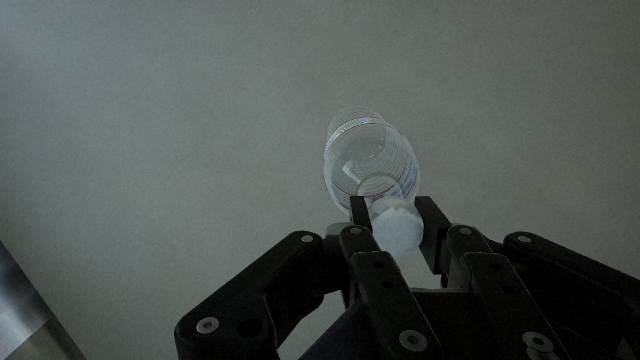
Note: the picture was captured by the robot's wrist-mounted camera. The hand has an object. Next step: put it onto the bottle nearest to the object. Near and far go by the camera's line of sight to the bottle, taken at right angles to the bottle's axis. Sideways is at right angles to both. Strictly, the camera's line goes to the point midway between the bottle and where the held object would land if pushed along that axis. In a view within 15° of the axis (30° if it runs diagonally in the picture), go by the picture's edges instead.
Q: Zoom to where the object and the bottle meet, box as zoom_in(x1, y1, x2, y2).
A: zoom_in(320, 150, 430, 260)
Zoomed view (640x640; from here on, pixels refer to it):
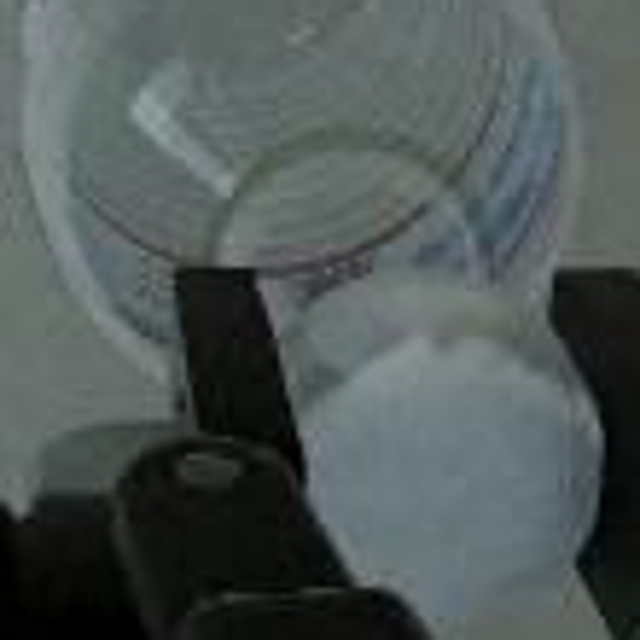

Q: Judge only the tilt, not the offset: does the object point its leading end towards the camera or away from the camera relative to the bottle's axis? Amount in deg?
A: towards, 1°

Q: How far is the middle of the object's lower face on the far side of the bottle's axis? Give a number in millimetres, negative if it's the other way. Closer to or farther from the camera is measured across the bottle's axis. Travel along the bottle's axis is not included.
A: 6.7

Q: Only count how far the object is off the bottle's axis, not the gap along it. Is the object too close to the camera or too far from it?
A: Too far

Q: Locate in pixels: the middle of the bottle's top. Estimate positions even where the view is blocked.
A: (363, 312)

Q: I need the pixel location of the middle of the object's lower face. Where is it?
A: (409, 421)

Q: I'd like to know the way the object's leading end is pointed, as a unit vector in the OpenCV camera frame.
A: [0.02, -0.33, 0.94]

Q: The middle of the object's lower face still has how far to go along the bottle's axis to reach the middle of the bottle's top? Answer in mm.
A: 9.3 mm

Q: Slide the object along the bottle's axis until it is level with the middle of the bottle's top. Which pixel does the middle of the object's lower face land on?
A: (391, 375)

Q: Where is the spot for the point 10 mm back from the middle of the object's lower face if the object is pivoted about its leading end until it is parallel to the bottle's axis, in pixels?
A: (430, 477)
